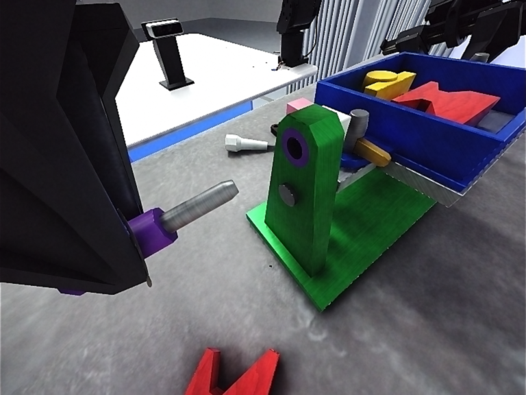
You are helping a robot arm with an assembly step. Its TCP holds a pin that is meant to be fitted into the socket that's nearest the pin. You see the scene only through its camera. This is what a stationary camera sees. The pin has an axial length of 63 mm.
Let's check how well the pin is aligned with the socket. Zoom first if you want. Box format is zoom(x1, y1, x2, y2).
zoom(170, 60, 350, 240)
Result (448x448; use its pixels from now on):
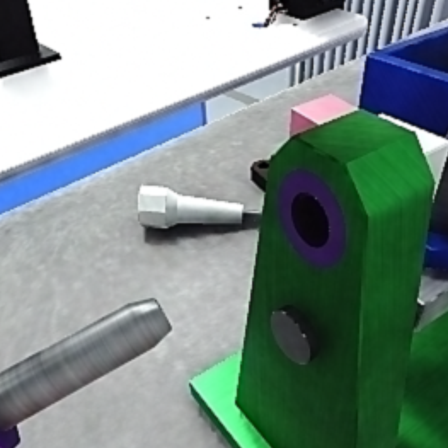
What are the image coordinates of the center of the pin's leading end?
(163, 313)
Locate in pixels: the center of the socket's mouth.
(310, 220)
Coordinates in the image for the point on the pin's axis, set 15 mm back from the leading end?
(77, 360)
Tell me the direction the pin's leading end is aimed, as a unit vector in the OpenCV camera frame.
[0.86, -0.49, 0.15]
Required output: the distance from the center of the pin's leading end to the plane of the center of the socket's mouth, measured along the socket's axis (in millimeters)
31.1 mm
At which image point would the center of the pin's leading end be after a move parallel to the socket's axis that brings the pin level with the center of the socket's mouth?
(311, 234)
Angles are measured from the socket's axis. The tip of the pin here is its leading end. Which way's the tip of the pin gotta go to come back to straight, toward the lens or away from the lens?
Away
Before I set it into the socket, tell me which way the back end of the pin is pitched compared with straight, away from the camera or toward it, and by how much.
Away from the camera by 11°
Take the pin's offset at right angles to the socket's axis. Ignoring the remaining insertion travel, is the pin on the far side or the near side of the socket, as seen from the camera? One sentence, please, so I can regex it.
It is on the far side.
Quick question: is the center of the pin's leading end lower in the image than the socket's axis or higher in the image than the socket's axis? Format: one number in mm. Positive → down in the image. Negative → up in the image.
2.3
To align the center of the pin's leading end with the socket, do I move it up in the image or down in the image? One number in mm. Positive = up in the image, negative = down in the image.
2.3
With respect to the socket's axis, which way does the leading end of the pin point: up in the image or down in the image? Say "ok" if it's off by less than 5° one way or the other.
ok
